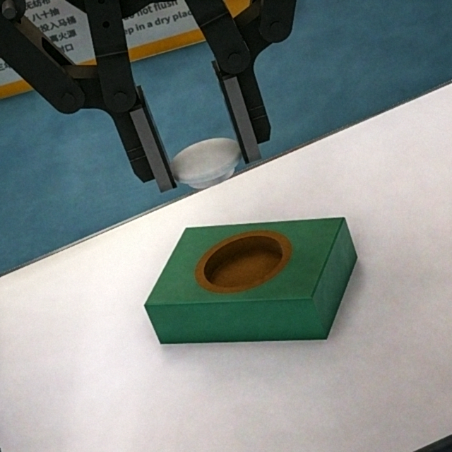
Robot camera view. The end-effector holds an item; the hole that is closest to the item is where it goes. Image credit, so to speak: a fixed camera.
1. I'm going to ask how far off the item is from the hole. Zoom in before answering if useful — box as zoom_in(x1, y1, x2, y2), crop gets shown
zoom_in(90, 100, 320, 330)
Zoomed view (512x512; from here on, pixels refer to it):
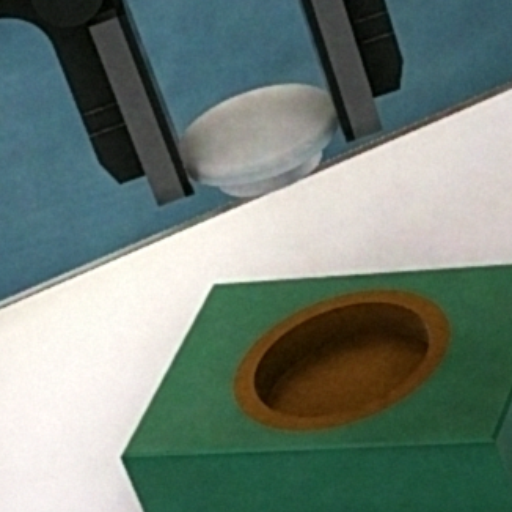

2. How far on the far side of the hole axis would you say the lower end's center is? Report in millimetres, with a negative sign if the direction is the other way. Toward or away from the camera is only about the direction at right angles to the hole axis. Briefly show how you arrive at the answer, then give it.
Lower end at (269, 166), hole at (341, 358)
Gap along the axis ≈ 33.4 mm
Pushed straight in, it lands at (325, 317)
Its miss has a component of 43.4 px away from the camera
Scale that way ≈ 3.05 px/mm
Offset = 43.4 / 3.05 = 14.2 mm
Answer: 14.2

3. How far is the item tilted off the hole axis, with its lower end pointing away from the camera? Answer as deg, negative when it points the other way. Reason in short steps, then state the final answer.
If it were straight, the item would be seen about 60° from end-on
It's seen about 63° from end-on
Its back end leans 63 - 60 = 3° away from the camera, so its lower end points toward the camera
Answer: -3

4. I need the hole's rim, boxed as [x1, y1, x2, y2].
[254, 302, 429, 417]

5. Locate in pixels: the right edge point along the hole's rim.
(427, 326)

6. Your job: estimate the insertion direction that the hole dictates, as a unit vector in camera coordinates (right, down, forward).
[0.30, 0.80, 0.53]

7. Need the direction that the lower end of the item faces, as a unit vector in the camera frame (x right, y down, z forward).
[0.29, 0.83, 0.48]
